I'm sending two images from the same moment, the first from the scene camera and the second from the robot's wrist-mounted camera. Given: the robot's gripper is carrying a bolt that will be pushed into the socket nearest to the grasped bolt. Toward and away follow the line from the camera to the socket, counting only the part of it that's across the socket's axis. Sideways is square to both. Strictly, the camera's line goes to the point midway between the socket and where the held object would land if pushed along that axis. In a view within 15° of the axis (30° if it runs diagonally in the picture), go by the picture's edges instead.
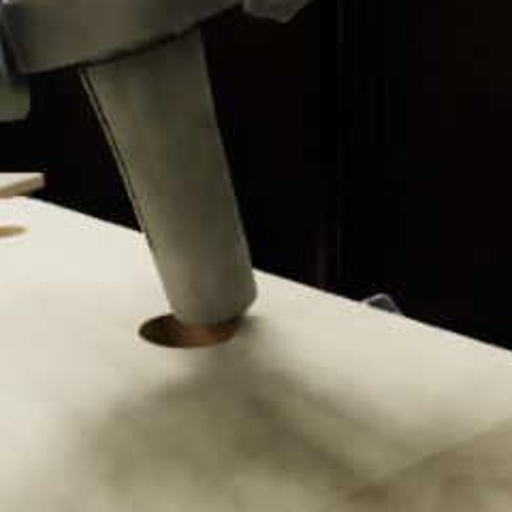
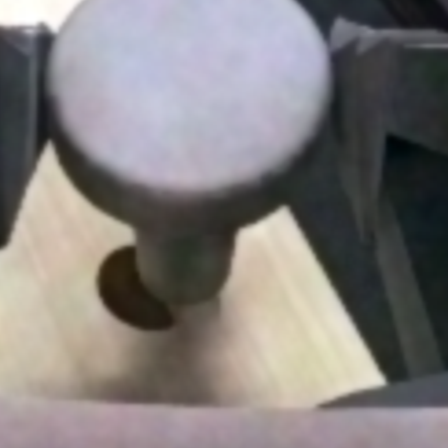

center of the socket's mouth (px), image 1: (187, 329)
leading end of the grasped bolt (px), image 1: (214, 301)
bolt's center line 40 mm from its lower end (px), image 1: (143, 66)
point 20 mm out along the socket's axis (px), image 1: (181, 207)
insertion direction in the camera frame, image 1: [0.07, 0.98, 0.19]
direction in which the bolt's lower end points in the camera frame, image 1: [0.32, 0.89, 0.32]
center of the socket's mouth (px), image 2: (146, 286)
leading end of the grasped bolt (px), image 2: (184, 264)
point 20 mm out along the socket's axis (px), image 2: (181, 217)
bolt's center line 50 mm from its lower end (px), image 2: (188, 90)
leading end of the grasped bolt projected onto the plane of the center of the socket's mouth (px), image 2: (178, 275)
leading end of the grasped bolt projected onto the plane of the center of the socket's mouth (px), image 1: (215, 320)

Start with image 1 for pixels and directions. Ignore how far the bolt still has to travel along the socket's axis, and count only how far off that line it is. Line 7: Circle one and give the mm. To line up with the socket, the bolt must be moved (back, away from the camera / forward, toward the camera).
Forward, toward the camera, 4 mm

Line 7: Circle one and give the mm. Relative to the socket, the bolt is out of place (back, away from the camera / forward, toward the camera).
Back, away from the camera, 4 mm

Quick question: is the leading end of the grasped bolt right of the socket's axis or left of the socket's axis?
right

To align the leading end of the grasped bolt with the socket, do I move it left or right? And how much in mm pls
left, 5 mm

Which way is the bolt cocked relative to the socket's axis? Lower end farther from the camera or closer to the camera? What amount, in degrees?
farther, 11 degrees

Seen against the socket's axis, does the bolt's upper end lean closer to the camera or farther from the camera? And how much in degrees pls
closer, 11 degrees

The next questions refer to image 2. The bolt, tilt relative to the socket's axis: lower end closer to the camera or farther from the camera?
farther

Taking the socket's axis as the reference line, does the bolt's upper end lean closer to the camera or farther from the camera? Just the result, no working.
closer
